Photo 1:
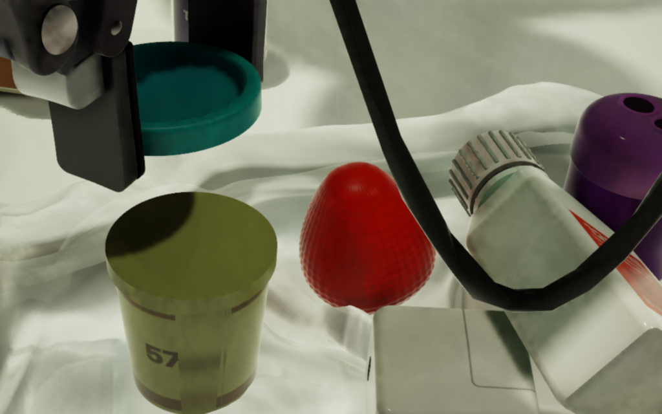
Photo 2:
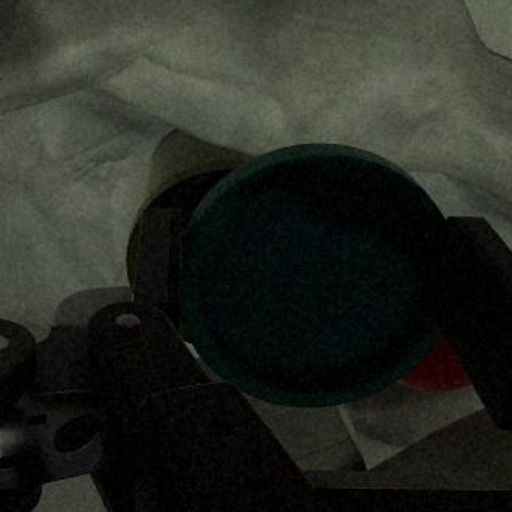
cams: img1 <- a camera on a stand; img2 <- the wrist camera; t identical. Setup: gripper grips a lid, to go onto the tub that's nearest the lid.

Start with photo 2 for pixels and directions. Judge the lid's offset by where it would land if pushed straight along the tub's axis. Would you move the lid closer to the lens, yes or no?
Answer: No

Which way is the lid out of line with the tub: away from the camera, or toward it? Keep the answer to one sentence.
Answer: It is out of line toward the camera.

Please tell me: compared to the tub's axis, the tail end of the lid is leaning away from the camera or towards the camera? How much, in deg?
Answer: Towards, 3.8°
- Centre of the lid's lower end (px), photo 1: (166, 106)
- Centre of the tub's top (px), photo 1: (192, 241)
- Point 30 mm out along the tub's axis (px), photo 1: (190, 148)
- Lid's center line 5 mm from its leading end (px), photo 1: (165, 90)
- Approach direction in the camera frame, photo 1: [-0.08, 0.80, 0.60]
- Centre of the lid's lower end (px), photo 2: (311, 271)
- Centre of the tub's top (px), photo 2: (228, 263)
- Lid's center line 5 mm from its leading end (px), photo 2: (316, 283)
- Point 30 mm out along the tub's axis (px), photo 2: (240, 339)
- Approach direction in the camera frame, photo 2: [-0.02, -0.42, 0.91]
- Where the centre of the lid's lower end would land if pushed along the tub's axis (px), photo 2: (289, 201)
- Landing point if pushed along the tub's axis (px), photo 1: (170, 199)
